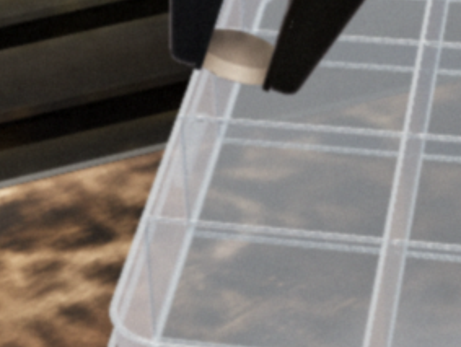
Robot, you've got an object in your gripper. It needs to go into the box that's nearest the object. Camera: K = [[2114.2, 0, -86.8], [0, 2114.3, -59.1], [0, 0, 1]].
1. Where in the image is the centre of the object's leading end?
(234, 71)
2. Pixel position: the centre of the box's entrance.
(303, 79)
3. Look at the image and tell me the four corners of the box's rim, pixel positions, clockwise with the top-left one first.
(213, 31), (419, 44), (402, 132), (183, 115)
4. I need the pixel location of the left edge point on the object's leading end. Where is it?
(192, 61)
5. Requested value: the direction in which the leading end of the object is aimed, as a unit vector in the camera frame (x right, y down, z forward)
[-0.20, 0.91, 0.37]
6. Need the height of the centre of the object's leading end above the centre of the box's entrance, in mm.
2.2 mm
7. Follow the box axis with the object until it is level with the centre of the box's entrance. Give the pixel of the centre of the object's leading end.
(234, 84)
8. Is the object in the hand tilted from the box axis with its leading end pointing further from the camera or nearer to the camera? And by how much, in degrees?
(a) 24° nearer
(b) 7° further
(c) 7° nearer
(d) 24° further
c
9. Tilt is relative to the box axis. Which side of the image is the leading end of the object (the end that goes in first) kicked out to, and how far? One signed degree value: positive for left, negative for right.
16°
